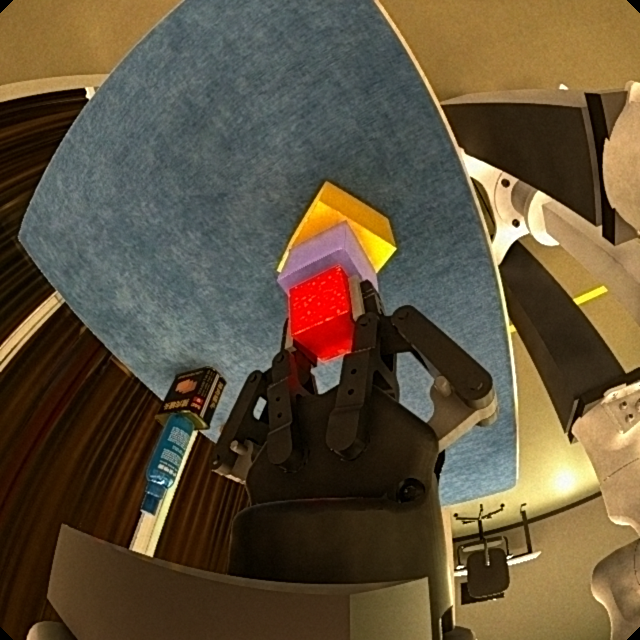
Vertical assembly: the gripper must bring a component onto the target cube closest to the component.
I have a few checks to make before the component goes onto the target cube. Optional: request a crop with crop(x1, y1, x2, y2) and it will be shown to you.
crop(230, 200, 390, 360)
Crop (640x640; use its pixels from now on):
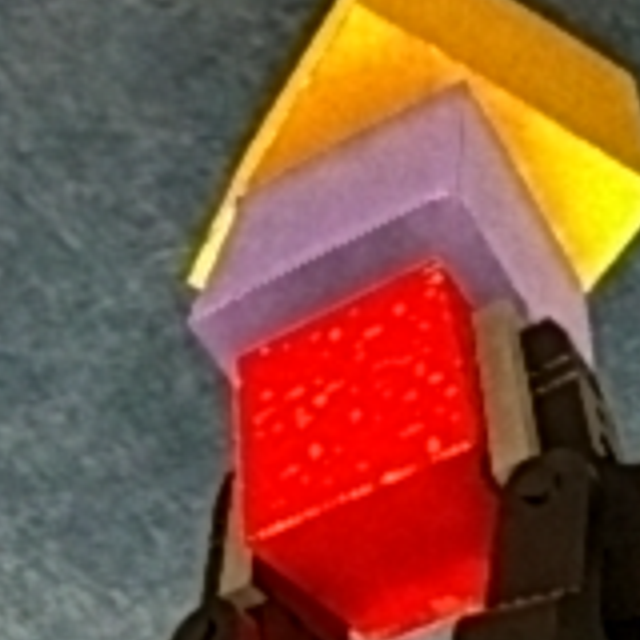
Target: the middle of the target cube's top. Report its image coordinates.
[395, 377]
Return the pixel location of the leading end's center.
[390, 374]
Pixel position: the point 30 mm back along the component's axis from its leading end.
[414, 530]
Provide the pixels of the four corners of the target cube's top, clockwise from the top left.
[183, 322], [457, 185], [601, 432], [345, 535]
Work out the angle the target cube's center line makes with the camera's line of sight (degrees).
33.6°
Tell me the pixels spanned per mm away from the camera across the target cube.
5.1
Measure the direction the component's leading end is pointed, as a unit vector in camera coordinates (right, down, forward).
[-0.09, -0.78, 0.62]
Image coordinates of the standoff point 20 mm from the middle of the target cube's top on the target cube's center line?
[385, 450]
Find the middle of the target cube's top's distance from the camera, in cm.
19.8 cm
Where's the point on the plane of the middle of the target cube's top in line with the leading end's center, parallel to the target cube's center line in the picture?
[394, 349]
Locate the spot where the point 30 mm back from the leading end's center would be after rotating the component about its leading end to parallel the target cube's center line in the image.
[372, 495]
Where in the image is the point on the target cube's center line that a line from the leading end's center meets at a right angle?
[392, 402]
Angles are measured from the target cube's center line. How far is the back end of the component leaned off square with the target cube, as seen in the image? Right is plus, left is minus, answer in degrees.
12.4°
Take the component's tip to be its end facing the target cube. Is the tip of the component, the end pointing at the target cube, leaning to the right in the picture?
No
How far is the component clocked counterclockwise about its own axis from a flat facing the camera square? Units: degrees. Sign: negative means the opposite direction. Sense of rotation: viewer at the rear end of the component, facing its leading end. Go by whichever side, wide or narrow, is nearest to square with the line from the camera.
23.3
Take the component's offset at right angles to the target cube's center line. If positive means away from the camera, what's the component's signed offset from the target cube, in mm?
-5.2 mm
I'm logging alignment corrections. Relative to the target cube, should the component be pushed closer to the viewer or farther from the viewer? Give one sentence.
It should be pushed farther from the viewer.
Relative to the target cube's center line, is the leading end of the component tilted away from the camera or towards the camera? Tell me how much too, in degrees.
Towards, 12.3°
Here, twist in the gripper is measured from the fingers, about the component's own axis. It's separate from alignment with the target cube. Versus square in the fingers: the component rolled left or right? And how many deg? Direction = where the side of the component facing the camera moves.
Right, 1.8°
